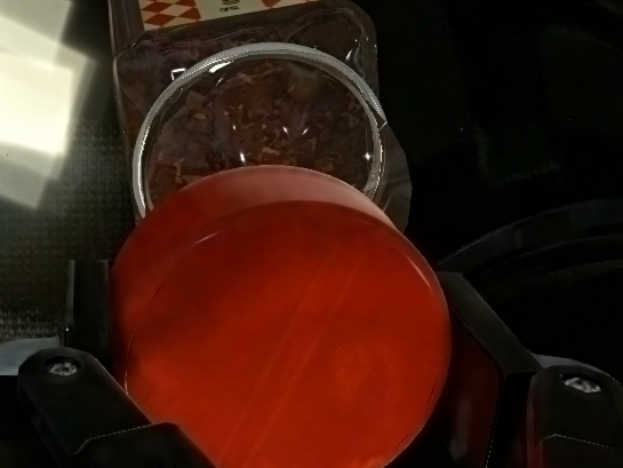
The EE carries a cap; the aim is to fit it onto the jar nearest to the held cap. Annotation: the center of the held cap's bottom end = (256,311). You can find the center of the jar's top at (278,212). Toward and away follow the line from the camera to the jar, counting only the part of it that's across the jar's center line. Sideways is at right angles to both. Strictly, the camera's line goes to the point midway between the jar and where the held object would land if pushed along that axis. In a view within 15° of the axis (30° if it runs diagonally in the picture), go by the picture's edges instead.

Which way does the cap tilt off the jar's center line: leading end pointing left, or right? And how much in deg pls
Left, 5 degrees
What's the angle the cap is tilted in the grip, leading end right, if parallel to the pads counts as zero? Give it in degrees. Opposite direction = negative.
-3
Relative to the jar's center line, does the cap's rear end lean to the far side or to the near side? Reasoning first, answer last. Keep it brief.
If it were straight, the cap would be seen about 33° from end-on
It's seen about 28° from end-on
Its rear end leans 33 - 28 = 5° to the near side, so its leading end points to the far side
=> Near side
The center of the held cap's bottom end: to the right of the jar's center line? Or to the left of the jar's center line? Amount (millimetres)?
Left, 9.8 mm
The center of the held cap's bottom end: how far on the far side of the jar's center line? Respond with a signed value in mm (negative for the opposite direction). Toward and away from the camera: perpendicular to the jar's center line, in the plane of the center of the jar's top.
9.6
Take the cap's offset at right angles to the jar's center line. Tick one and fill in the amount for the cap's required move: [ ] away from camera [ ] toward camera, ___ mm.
Toward camera, 9.6 mm
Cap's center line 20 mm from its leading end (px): (282,364)
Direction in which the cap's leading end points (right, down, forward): [-0.05, -0.35, 0.93]
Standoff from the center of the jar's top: 15.9 mm
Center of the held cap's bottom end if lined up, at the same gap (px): (294,251)
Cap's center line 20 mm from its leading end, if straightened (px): (275,376)
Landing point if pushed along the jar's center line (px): (244,269)
